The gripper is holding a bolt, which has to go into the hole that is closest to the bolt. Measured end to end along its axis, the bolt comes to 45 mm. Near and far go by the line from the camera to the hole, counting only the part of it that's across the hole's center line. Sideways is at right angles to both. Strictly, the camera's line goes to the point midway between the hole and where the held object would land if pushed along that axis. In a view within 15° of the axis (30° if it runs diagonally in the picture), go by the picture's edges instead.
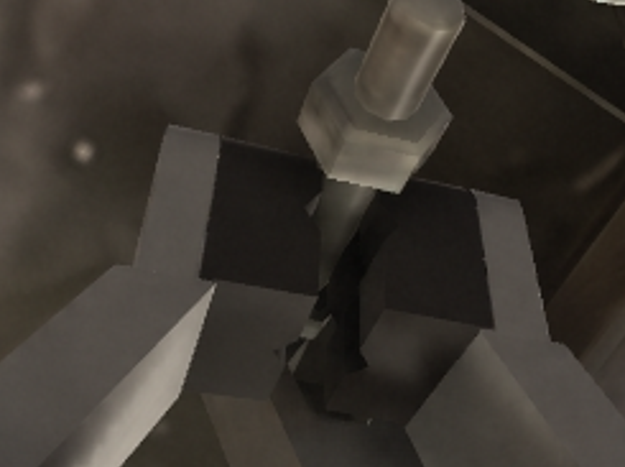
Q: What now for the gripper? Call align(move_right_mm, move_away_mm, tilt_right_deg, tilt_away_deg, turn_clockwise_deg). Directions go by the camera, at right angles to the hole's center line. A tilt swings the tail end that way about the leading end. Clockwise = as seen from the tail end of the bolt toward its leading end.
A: align(9.7, -1.1, -1, 3, 0)
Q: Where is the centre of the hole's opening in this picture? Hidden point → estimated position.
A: [342, 373]
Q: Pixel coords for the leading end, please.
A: [288, 292]
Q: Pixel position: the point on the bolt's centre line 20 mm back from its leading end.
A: [339, 190]
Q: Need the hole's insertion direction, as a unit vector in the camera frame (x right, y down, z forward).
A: [-0.28, 0.69, 0.67]
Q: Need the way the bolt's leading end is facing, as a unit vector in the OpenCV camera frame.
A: [-0.29, 0.65, 0.71]
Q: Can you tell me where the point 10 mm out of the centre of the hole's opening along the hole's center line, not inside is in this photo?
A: [369, 329]
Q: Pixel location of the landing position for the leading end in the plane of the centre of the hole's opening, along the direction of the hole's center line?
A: [274, 325]
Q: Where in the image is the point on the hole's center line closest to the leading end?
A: [361, 342]
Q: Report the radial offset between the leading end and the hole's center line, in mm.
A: 9.8
